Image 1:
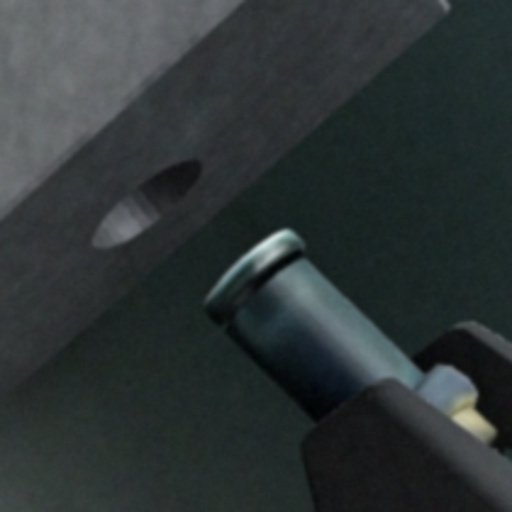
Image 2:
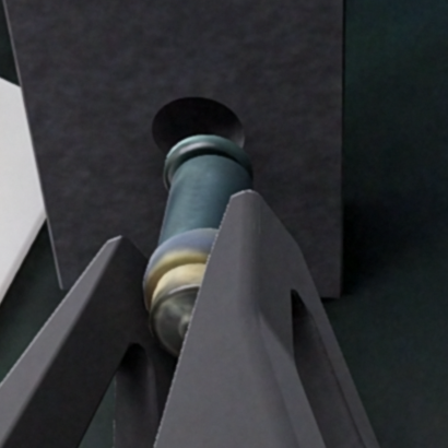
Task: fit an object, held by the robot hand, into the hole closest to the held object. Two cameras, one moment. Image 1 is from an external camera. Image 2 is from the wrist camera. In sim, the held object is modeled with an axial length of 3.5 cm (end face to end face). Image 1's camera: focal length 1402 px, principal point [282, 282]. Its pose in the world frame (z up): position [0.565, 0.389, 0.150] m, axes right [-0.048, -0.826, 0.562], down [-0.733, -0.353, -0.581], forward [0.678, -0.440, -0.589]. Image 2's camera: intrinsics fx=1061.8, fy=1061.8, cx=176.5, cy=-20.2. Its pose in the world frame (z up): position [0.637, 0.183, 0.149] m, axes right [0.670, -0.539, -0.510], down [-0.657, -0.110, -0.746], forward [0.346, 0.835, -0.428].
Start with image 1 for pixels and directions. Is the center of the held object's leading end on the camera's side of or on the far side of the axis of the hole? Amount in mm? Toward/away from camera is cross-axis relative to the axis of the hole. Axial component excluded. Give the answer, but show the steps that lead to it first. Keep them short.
Image 1: leading end at [246, 270], hole at [148, 204]
Image 2: leading end at [209, 169], hole at [198, 133]
Let g be the gap along the axis, d the offset away from image 1's camera, and s the offset to the right in image 1
s ≈ 4.4 mm
In image 1 it looks 13.2 mm out along the axis: 0.96 g + 0.28 d = 13.2
In image 2 it looks 2.5 mm across the axis (right is positive): 1.0 d + 0.04 s = 2.5
Solving: g = 13.1 mm, d = 2.3 mm
Answer: Far side, 2.3 mm
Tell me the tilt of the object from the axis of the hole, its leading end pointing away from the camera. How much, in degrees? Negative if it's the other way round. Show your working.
Leading end at [246, 270]
10 mm back along its center line: [303, 331]
If it were straight, that would be at [298, 335]
The difference has a component of 0.1 px towards the camera
At about 1.21 px/mm, that's 0.1 / 1.21 = 0.1 mm
Its rear end leans asin(0.1 / 10) = 1° that way, so its leading end points away from the camera
Answer: 1
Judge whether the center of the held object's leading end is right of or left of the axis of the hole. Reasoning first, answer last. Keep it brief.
Leading end at [246, 270], hole at [148, 204]
Gap along the axis ≈ 13.1 mm
Pushed straight in, it lands at [180, 186]
Its miss has a component of 37.0 px right
Scale that way ≈ 8.38 px/mm
Offset = 37.0 / 8.38 = 4.4 mm
Answer: Right
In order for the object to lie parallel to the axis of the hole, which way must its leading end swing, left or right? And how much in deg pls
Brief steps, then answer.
Leading end at [246, 270]
10 mm back along its center line: [303, 331]
If it were straight, that would be at [298, 335]
The difference has a component of 6.8 px right
At about 8.52 px/mm, that's 6.8 / 8.52 = 0.8 mm
Its rear end leans asin(0.8 / 10) = 5° that way, so its leading end points left
Answer: Right, 5°
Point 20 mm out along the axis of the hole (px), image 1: [250, 335]
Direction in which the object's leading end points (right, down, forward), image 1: [-0.67, -0.72, 0.18]
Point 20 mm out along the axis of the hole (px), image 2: [187, 217]
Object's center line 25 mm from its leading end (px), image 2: [196, 281]
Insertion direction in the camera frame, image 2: [0.10, -0.55, 0.83]
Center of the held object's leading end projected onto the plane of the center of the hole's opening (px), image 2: [215, 116]
